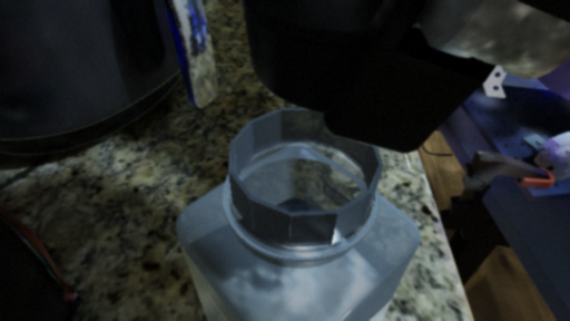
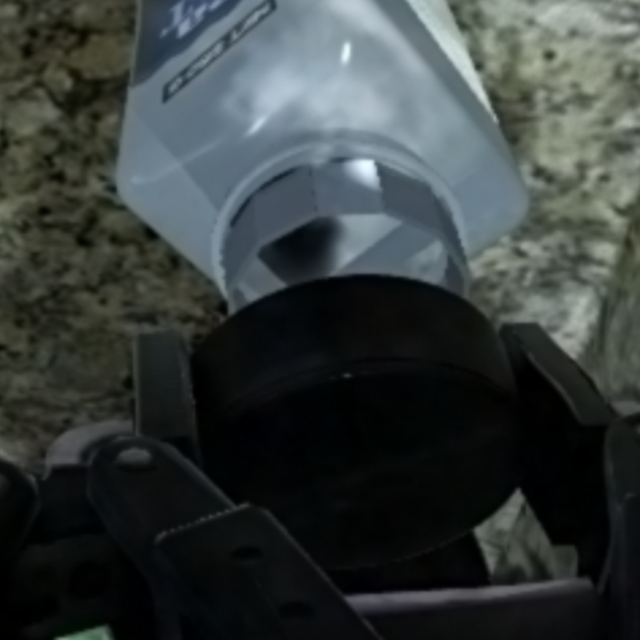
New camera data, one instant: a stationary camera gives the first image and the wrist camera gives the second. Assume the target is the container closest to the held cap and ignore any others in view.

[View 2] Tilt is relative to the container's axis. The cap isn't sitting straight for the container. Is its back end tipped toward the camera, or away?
Away
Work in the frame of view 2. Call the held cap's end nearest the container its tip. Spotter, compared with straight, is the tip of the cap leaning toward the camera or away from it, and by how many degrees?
Toward the camera, 6°
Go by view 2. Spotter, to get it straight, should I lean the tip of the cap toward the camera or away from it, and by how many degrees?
Away from the camera, 6°
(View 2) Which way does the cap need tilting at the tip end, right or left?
Right
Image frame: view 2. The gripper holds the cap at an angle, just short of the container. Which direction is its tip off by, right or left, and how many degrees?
Left, 2 degrees
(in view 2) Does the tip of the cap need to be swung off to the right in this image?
Yes.
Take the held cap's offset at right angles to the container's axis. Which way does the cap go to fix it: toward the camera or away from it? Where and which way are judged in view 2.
Away from the camera, 13 mm.
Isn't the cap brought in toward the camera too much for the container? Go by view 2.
Yes
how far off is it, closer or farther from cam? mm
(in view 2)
closer, 13 mm
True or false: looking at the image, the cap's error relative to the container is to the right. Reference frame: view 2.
False
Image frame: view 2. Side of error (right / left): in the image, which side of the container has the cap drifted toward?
Left
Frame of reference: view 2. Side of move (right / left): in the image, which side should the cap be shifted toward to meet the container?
Right
